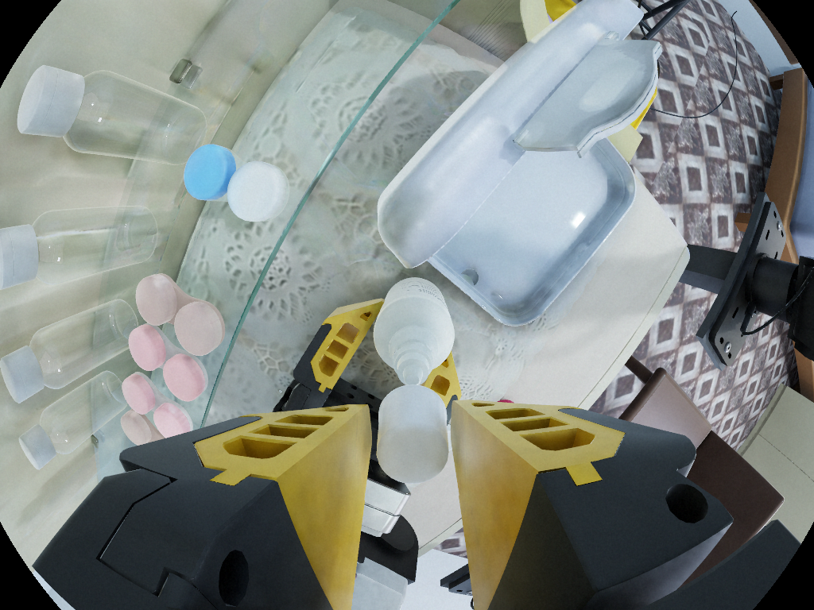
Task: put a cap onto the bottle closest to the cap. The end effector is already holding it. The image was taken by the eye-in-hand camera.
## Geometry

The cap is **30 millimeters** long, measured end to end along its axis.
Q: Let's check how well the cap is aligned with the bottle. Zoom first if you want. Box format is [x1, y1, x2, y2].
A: [330, 370, 480, 520]
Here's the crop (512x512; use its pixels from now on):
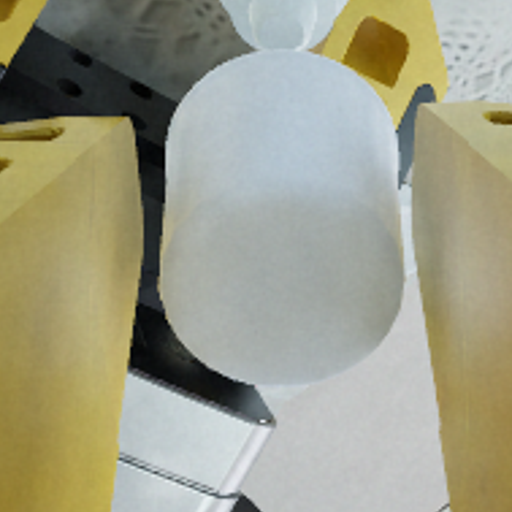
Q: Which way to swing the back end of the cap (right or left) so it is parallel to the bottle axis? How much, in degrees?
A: 0°
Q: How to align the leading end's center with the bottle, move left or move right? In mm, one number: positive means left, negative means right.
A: 0.0
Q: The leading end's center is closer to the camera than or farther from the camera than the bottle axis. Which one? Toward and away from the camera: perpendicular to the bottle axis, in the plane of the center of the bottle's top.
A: Farther
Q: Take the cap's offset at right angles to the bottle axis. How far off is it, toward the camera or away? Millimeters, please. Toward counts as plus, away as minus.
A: -7.5 mm
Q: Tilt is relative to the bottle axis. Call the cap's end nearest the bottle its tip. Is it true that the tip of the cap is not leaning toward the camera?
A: Yes
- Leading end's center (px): (282, 157)
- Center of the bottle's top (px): (282, 34)
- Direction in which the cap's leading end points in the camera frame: [0.02, -0.04, 1.00]
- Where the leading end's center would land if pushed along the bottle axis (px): (282, 89)
